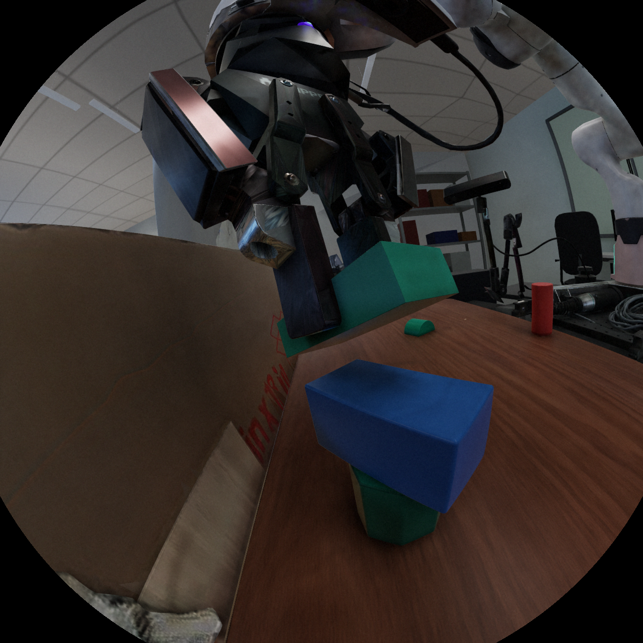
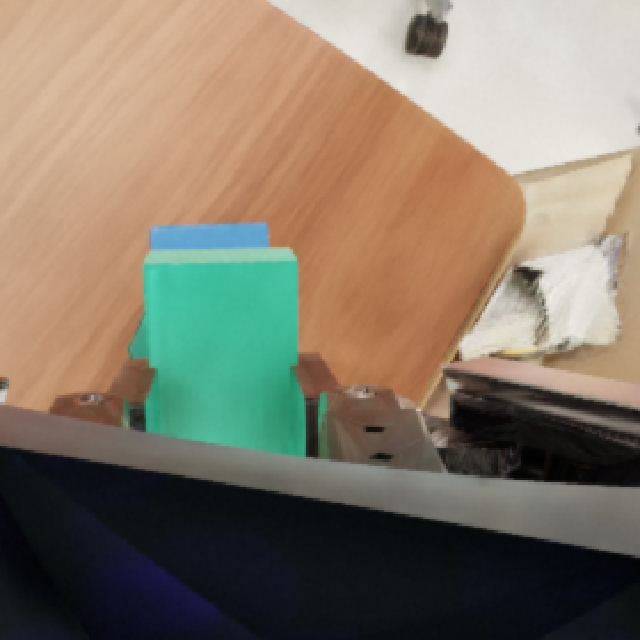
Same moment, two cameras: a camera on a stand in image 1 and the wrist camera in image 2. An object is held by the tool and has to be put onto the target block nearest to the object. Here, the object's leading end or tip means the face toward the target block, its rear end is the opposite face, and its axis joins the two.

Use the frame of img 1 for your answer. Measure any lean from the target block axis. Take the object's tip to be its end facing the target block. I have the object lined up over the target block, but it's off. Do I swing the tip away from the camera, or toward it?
Away from the camera.
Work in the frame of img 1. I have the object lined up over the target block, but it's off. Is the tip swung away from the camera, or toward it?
Toward the camera.
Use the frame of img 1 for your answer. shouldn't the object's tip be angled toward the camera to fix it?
no
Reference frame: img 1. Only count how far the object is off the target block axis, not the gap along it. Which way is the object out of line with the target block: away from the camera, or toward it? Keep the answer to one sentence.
It is out of line away from the camera.
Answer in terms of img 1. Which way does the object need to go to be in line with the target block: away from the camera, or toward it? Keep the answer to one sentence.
It needs to go toward the camera.
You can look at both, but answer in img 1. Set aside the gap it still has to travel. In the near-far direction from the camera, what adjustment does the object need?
Move it nearer the camera.
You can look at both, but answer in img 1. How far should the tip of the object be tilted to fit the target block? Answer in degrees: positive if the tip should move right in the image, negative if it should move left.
-11°
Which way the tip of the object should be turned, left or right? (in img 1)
It should be turned to the left.
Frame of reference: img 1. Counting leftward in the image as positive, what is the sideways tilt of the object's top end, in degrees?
11°
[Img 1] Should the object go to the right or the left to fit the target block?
It should go to the right.
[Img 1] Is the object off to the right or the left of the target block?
It's off to the left.
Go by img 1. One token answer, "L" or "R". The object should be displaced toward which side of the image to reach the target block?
R
